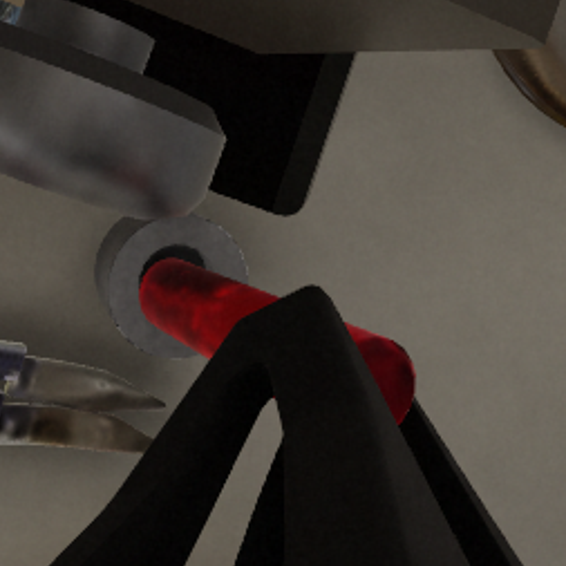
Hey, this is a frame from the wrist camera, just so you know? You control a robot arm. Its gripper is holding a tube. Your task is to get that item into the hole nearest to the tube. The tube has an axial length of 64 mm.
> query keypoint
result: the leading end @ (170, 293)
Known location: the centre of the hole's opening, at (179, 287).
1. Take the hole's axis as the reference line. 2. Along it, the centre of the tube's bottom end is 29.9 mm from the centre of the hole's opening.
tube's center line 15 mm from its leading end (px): (203, 308)
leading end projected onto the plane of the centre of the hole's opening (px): (142, 266)
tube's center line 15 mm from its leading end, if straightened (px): (187, 311)
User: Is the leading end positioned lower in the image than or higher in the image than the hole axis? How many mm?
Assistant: 4.7 mm higher
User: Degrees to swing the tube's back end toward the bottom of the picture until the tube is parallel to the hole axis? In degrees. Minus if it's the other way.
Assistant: 1
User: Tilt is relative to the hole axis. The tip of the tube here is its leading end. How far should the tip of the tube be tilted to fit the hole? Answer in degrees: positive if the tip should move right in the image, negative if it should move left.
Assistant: +11°
